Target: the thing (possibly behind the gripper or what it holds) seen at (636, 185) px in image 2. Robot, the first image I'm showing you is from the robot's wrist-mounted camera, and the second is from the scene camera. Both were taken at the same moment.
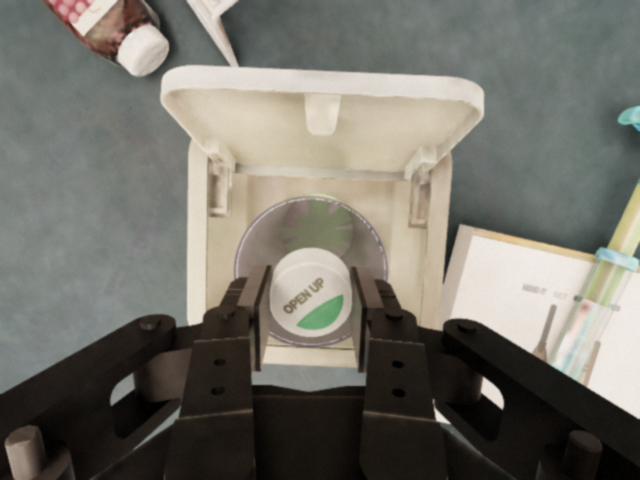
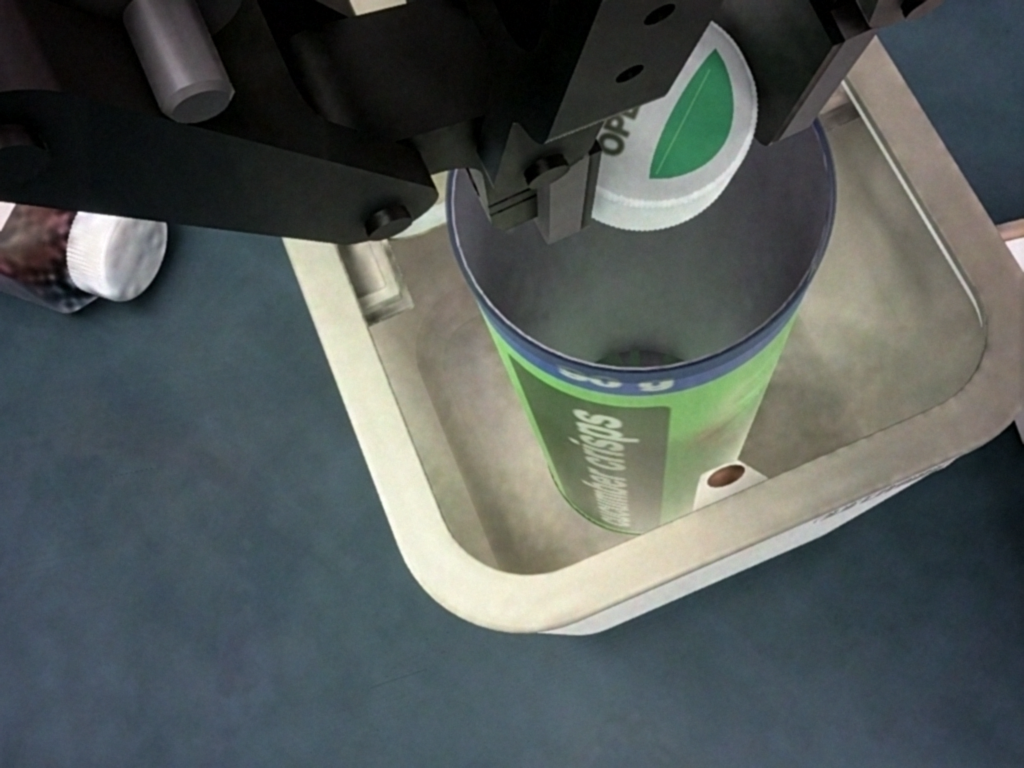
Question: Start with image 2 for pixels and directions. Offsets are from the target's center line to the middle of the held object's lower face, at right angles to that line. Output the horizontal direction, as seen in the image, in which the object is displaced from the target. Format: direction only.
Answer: right
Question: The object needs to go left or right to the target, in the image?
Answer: Left
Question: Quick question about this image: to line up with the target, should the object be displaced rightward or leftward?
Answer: It should be displaced leftward.
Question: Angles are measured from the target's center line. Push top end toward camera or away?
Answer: away
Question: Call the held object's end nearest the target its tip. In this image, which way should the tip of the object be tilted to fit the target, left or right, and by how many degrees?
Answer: Right, 7 degrees
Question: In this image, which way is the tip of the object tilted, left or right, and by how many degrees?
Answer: Left, 7 degrees
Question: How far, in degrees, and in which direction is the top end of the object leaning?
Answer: 7° to the right
